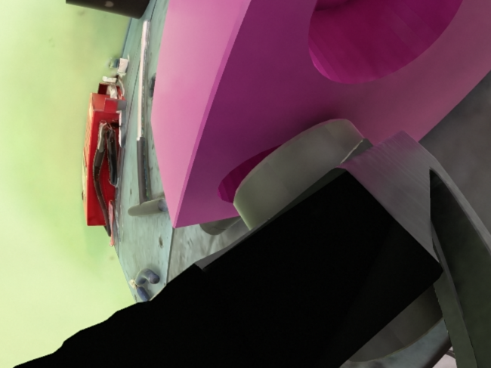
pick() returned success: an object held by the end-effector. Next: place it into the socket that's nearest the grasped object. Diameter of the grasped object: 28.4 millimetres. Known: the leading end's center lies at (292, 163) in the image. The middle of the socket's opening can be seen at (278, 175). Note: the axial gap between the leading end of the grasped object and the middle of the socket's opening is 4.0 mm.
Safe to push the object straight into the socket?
No. Tilt the object's rear end 11 deg left and 7 deg toward the camera, pivoting on its leading end. Shift the object 4 mm left and 13 mm away from the camera. Then slide it straight in.
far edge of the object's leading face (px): (295, 178)
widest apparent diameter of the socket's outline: 127 px
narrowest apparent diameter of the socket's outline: 46 px
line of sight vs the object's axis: 76 deg
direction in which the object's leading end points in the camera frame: [-0.56, -0.74, 0.37]
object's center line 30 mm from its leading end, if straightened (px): (358, 302)
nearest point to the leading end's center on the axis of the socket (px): (284, 189)
